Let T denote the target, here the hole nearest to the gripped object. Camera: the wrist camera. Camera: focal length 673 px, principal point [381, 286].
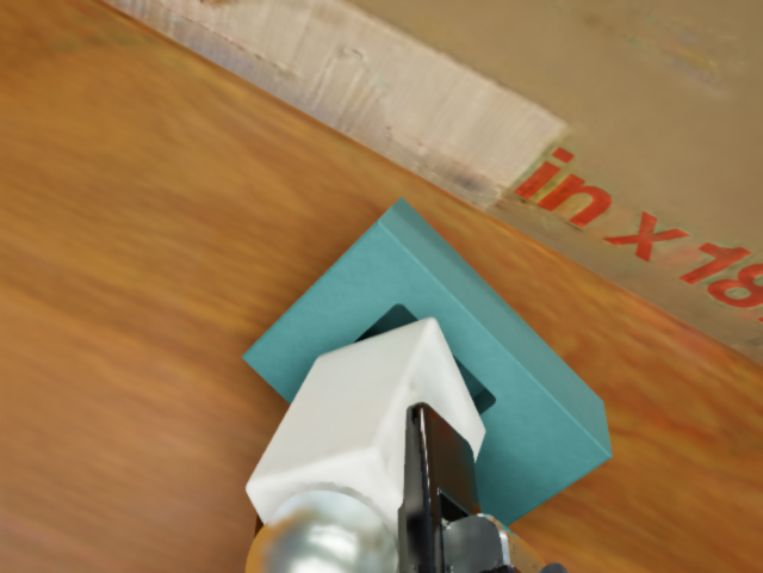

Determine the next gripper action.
Turn the gripped object 21° anticlockwise, as seen from its rear end. Then guide it straight in.
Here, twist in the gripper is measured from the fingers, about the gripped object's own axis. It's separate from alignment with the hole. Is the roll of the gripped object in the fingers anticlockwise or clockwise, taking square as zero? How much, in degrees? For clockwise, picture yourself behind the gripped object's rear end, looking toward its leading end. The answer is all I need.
Clockwise, 7°
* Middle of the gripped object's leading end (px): [400, 393]
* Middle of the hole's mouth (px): [400, 392]
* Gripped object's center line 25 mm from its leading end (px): [378, 442]
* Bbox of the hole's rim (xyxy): [308, 300, 498, 475]
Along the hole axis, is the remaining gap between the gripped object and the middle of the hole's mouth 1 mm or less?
Yes
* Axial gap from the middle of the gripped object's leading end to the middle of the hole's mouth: 0.6 mm
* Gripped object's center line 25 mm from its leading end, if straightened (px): [379, 444]
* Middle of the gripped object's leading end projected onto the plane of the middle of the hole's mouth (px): [401, 392]
